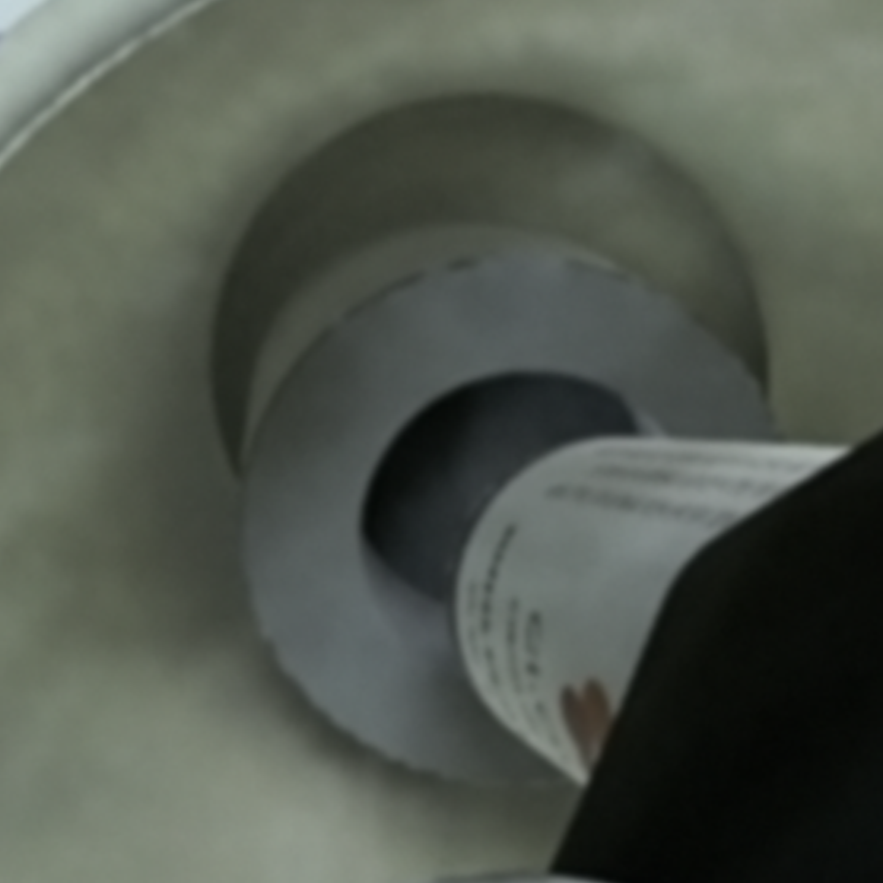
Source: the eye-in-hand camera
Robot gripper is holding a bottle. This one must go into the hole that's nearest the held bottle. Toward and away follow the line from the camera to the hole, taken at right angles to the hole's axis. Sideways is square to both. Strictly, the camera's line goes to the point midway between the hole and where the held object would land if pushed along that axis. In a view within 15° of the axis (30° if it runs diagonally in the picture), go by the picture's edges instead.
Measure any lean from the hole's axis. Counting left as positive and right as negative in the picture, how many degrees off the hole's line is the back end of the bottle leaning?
-11°
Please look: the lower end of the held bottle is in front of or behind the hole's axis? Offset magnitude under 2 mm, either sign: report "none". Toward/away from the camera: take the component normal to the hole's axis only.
none
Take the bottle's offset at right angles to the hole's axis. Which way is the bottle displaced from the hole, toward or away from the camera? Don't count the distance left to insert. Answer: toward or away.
away
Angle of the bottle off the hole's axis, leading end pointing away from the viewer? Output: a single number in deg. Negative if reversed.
7
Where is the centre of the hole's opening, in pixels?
(534, 536)
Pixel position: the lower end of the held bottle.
(600, 595)
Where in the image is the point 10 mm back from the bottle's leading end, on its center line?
(641, 608)
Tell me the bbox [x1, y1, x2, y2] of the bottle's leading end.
[442, 439, 745, 748]
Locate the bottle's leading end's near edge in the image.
(518, 460)
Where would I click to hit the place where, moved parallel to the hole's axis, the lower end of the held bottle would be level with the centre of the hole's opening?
(564, 537)
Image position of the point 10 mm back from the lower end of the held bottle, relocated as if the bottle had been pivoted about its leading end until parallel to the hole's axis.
(625, 636)
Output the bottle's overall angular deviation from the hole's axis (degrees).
13 deg
